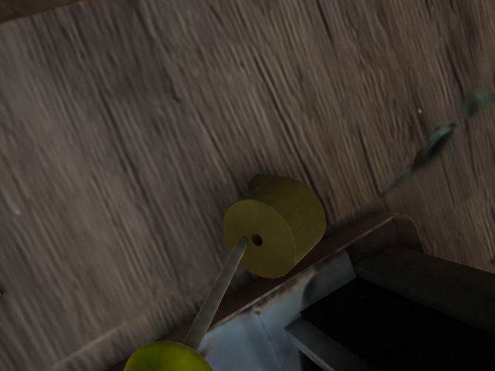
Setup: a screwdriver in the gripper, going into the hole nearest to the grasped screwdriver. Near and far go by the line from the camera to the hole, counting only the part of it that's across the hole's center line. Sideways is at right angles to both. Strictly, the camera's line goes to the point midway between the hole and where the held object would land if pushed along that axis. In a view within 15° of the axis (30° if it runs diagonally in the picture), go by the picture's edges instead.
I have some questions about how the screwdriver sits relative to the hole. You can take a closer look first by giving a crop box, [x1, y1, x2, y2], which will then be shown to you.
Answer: [160, 180, 270, 290]
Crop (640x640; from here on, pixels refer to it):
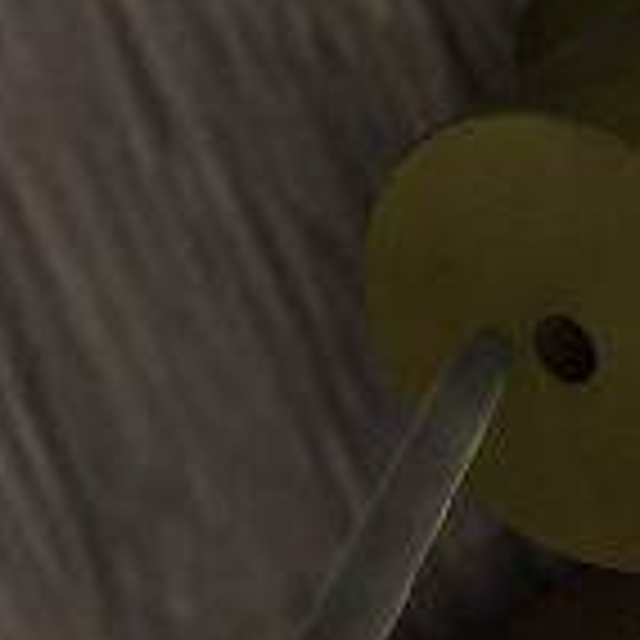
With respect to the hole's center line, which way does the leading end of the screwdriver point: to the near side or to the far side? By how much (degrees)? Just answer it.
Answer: far side, 24°
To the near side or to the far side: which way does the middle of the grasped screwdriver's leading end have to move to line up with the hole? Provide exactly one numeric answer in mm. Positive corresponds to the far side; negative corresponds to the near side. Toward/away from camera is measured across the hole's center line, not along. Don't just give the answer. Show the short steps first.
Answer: Leading end at (496, 333), hole at (564, 349)
Gap along the axis ≈ 3.4 mm
Pushed straight in, it lands at (520, 314)
Its miss has a component of 13.3 px to the far side
Scale that way ≈ 8.73 px/mm
Offset = 13.3 / 8.73 = 1.5 mm
Answer: -1.5
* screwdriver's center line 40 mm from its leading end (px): (383, 559)
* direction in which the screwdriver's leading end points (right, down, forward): [0.18, -0.26, 0.95]
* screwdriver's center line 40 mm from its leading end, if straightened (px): (160, 591)
